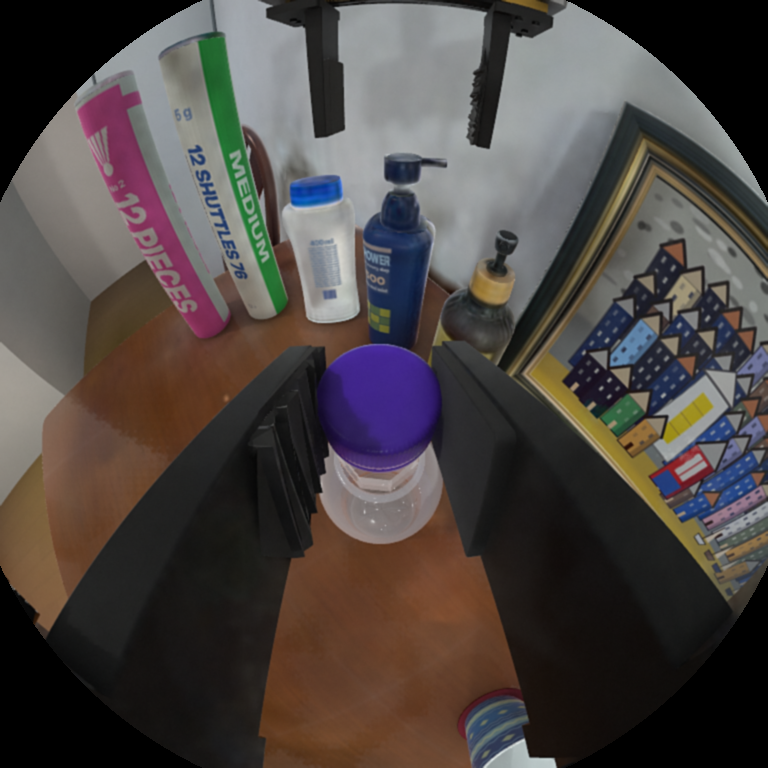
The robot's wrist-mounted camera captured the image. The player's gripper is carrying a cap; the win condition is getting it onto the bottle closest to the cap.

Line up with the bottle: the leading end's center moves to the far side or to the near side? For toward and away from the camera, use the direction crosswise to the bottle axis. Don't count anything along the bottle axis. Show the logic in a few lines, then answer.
Leading end at (379, 421), bottle at (378, 444)
Gap along the axis ≈ 4.9 mm
Pushed straight on, it lands at (379, 427)
Its miss has a component of 16.5 px to the far side
Scale that way ≈ 3.26 px/mm
Offset = 16.5 / 3.26 = 5.1 mm
=> Near side
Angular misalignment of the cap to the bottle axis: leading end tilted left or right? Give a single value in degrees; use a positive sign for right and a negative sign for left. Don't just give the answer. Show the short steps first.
Leading end at (379, 421)
10 mm back along its center line: (379, 404)
If it were straight, that would be at (379, 406)
The difference has a component of 0.2 px right
At about 4.07 px/mm, that's 0.2 / 4.07 = 0.0 mm
Its upper end leans asin(0.0 / 10) = 0° that way
=> 0
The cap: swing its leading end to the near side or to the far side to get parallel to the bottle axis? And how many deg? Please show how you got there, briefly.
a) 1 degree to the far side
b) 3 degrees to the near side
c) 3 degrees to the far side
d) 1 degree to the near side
If it were straight, the cap would be seen about 22° from end-on
It's seen about 25° from end-on
Its upper end leans 25 - 22 = 3° to the far side, so its leading end points to the near side
=> c
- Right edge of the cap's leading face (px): (432, 419)
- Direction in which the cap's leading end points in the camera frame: [-0.01, 0.53, 0.85]
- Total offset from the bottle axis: 5.1 mm
